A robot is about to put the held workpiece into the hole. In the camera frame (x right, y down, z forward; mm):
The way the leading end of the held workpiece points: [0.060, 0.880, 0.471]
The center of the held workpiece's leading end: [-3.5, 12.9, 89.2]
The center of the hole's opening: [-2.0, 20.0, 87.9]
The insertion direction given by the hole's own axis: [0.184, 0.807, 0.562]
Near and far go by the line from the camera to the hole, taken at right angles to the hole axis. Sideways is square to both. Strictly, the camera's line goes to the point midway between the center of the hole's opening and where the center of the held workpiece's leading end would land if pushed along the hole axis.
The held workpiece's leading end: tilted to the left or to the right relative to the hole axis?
left
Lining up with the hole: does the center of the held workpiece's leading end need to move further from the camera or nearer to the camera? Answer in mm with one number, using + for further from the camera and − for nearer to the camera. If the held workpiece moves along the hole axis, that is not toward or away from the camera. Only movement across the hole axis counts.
-5
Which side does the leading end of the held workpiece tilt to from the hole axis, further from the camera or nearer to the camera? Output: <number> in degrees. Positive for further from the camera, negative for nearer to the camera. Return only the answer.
-5
